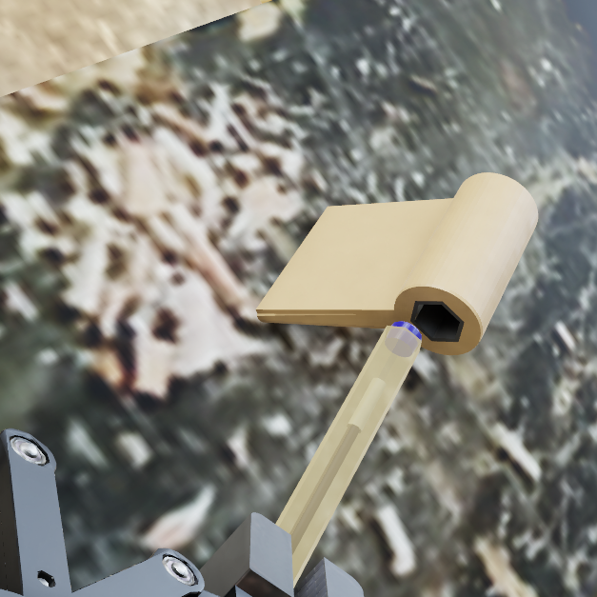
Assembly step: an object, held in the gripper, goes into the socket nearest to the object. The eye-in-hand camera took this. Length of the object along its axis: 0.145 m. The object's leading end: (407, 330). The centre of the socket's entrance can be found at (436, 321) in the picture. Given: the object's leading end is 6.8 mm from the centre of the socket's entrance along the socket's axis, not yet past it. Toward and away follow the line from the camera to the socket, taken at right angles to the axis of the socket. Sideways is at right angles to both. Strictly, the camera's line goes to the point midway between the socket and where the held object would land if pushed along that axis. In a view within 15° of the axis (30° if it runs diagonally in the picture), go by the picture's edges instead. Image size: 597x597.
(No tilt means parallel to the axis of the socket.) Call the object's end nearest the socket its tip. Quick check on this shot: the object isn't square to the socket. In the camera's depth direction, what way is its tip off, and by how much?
Toward the camera, 8°
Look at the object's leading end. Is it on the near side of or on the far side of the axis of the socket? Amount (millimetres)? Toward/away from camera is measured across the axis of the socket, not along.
1.9 mm to the near side
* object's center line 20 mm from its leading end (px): (359, 419)
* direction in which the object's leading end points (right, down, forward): [0.37, -0.76, 0.53]
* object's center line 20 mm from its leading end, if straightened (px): (363, 411)
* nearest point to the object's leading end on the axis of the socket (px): (423, 346)
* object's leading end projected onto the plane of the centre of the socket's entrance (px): (421, 305)
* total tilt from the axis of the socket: 8°
